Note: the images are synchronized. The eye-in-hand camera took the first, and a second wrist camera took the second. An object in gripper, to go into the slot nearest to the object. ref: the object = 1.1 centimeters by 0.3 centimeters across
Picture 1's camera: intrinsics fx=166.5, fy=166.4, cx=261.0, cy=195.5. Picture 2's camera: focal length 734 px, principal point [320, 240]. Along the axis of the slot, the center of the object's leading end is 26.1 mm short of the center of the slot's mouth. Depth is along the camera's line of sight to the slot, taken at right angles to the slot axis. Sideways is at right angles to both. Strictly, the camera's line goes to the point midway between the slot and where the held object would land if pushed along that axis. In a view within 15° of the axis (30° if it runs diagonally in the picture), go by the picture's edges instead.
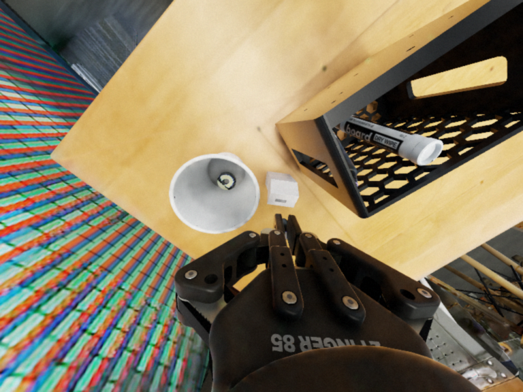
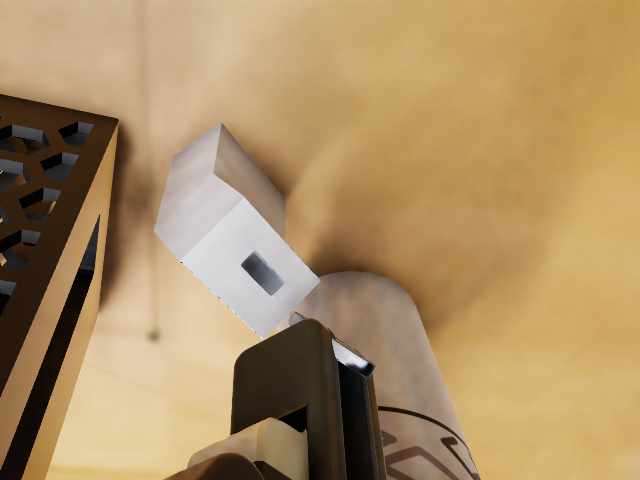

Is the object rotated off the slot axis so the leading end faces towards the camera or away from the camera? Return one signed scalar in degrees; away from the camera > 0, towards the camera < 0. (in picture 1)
-4
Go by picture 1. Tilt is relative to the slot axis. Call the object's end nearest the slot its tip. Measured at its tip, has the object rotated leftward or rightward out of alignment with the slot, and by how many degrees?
Rightward, 4°
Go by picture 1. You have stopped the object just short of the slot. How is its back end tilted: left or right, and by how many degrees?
Left, 4°
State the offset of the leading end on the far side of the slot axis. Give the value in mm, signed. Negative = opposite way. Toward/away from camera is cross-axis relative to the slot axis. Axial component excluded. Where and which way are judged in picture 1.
-1.9
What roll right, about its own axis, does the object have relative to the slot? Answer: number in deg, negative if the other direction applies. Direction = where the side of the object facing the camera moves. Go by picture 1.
-11
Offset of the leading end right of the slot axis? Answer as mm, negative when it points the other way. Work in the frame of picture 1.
+2.1
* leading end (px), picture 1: [283, 218]
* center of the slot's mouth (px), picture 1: [280, 200]
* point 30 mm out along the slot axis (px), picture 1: [281, 222]
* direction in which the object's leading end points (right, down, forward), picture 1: [0.11, -0.81, 0.58]
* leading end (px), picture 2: [299, 320]
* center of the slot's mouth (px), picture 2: [263, 273]
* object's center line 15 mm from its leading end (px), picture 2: [337, 348]
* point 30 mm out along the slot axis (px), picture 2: [318, 324]
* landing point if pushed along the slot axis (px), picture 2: [252, 276]
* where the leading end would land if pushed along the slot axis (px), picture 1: [282, 199]
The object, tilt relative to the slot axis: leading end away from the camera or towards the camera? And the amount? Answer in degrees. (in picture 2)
3 degrees towards
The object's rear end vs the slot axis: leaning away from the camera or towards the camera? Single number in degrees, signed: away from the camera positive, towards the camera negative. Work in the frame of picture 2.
+3
